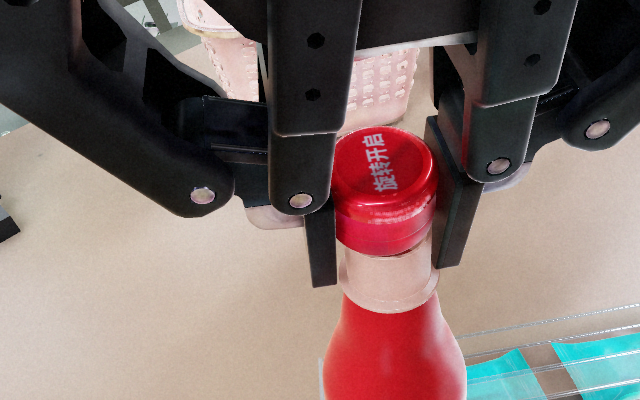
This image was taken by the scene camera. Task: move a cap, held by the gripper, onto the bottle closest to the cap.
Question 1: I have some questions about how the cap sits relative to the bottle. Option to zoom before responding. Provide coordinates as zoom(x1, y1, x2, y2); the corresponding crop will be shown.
zoom(260, 150, 450, 340)
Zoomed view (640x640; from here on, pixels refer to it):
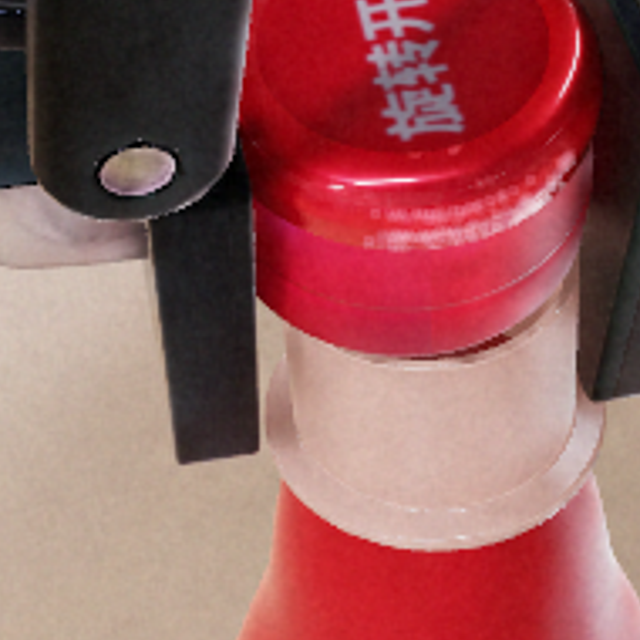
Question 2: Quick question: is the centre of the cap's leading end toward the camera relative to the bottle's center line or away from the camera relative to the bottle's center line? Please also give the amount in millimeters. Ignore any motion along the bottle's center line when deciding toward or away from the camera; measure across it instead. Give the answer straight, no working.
Away, 1.8 mm
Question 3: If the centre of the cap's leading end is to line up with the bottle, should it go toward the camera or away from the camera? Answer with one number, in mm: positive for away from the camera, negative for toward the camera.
-1.8
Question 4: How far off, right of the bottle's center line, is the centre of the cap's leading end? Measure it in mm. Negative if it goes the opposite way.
-1.9
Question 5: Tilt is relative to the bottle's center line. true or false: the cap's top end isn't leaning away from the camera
true
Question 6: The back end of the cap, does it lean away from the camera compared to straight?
No
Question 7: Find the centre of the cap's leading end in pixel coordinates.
(399, 206)
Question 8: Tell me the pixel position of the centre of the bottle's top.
(425, 256)
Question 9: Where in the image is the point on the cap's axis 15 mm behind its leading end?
(401, 79)
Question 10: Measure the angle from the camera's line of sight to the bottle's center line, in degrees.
46°
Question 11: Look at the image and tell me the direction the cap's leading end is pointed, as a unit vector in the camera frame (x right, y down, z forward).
[0.09, 0.62, 0.78]
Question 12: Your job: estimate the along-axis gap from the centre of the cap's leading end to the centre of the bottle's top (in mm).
3.7 mm
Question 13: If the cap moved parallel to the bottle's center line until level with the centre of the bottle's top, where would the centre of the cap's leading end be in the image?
(401, 241)
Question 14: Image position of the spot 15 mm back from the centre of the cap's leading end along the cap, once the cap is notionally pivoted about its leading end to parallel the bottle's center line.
(391, 52)
